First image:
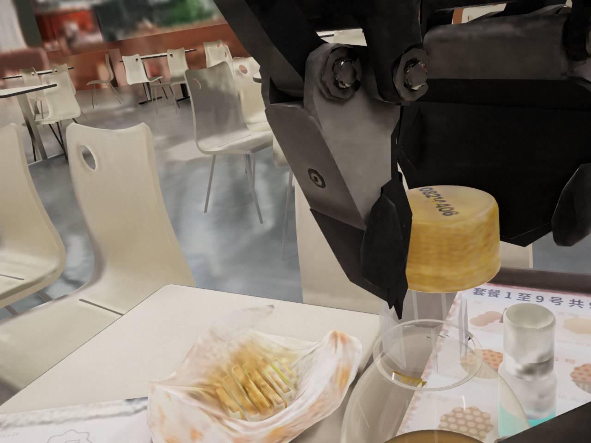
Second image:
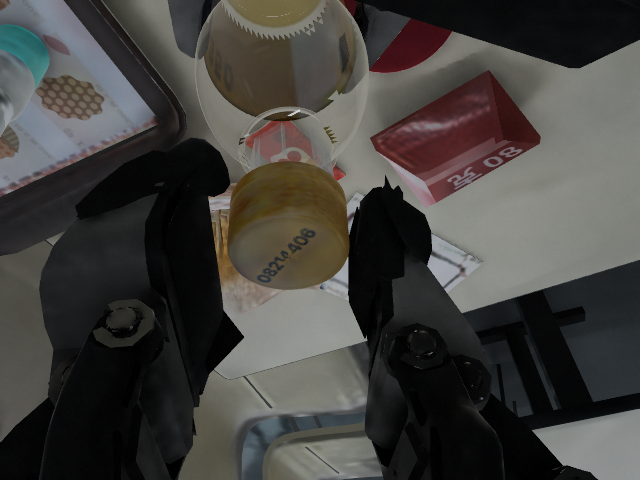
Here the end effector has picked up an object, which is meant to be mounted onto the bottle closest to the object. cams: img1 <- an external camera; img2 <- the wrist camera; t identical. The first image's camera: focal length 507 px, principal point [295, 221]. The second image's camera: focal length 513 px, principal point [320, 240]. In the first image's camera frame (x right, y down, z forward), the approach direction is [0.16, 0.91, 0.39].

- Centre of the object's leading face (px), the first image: [438, 265]
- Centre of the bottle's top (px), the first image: [422, 305]
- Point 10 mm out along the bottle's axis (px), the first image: [420, 273]
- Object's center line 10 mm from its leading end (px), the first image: [436, 229]
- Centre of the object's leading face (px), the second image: [288, 204]
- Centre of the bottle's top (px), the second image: [292, 185]
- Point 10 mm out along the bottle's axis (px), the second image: [293, 209]
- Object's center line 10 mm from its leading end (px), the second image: [288, 233]
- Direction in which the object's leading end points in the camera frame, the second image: [-0.04, -0.74, 0.67]
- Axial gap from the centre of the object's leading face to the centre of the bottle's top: 14 mm
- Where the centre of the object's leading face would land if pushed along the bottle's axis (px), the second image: [286, 171]
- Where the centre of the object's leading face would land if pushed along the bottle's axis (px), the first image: [441, 310]

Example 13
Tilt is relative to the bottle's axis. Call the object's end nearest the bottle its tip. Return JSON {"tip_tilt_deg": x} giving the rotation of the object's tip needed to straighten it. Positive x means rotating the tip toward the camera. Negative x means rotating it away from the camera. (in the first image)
{"tip_tilt_deg": -3}

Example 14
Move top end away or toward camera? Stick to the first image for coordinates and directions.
toward

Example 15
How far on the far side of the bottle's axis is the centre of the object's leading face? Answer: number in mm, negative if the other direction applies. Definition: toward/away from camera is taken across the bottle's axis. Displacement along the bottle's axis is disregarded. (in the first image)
-2

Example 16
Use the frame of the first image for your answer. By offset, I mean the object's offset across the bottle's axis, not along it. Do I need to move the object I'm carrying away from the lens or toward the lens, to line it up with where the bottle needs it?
I need to move it away from the lens.

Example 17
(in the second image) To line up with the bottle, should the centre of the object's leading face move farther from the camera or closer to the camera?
Farther

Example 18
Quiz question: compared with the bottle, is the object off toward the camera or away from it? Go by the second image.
Toward it
